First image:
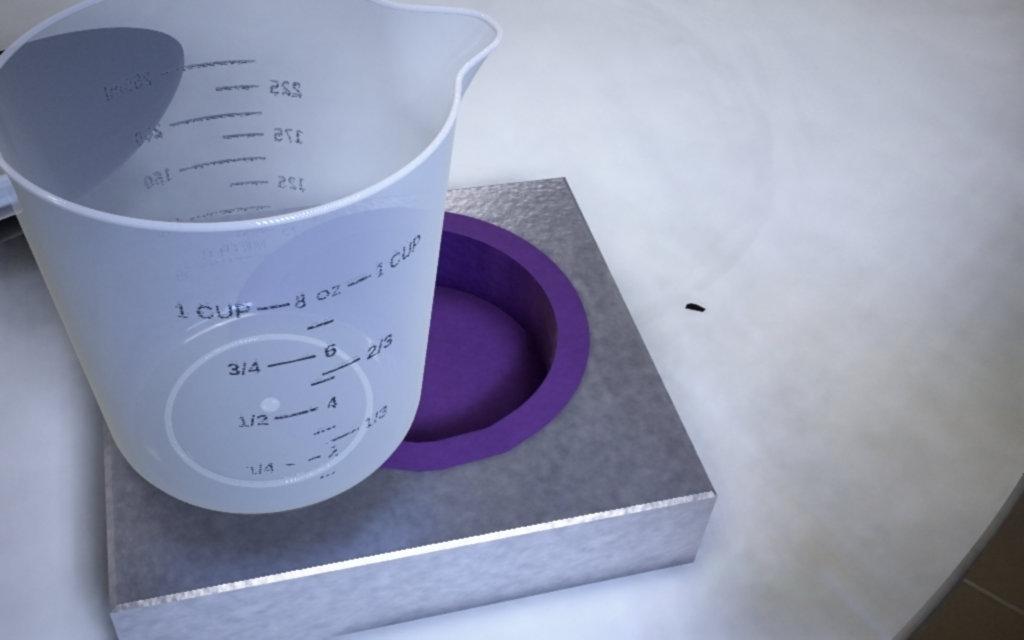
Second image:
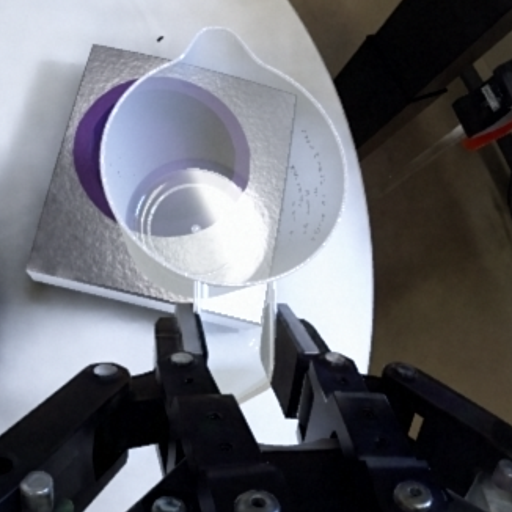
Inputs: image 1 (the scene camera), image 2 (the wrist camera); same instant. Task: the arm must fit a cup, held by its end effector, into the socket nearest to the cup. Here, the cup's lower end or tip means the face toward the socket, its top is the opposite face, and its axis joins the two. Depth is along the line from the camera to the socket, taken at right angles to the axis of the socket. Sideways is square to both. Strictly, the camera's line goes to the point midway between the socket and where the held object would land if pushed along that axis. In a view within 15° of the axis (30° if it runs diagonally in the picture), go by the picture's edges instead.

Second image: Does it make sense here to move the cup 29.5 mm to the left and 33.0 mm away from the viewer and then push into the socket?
Not yet. Swing the cup's top 2.6° to the right, pivoting on its lower end. Then make that move, and guide it straight in.
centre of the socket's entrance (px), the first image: (411, 324)
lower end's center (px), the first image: (270, 407)
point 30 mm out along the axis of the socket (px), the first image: (413, 235)
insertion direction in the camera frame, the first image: [-0.08, 0.69, 0.72]
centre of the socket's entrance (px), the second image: (163, 151)
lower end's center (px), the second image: (195, 229)
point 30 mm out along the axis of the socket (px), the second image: (170, 124)
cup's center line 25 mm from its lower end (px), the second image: (203, 214)
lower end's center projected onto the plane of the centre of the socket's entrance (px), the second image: (194, 232)
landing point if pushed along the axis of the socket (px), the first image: (271, 419)
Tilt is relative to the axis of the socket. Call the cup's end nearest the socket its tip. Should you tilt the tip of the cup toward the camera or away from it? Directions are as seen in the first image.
away
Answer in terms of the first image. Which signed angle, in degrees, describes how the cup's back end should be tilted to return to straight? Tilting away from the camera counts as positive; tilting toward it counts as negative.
-2.7°
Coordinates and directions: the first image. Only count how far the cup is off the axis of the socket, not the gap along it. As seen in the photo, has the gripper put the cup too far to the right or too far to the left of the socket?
It has put it too far to the left.
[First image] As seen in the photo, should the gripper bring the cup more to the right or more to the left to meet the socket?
It should bring it more to the right.
